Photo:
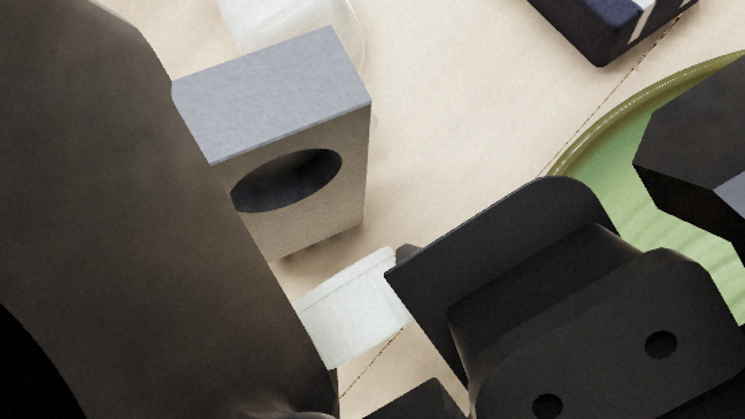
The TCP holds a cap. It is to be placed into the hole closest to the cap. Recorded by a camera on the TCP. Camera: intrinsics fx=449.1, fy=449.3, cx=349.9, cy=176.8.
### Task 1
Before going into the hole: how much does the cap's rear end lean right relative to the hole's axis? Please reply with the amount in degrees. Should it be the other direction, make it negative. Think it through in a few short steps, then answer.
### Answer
Leading end at (340, 276)
10 mm back along its center line: (358, 308)
If it were straight, that would be at (354, 310)
The difference has a component of 4.5 px right
At about 3.7 px/mm, that's 4.5 / 3.7 = 1.2 mm
Its rear end leans asin(1.2 / 10) = 7° that way, so its leading end points left
Final answer: 7
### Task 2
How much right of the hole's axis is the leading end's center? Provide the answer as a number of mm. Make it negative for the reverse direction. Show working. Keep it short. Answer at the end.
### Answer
Leading end at (340, 276), hole at (287, 183)
Gap along the axis ≈ 32.5 mm
Pushed straight in, it lands at (297, 177)
Its miss has a component of 11.4 px right
Scale that way ≈ 3.31 px/mm
Offset = 11.4 / 3.31 = 3.4 mm
Final answer: 3.4
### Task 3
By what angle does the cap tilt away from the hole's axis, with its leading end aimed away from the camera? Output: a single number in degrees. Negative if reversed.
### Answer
-7
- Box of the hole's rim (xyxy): [228, 148, 342, 213]
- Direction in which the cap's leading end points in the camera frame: [-0.52, -0.82, 0.23]
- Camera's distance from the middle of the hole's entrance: 13.8 cm
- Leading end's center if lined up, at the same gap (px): (329, 281)
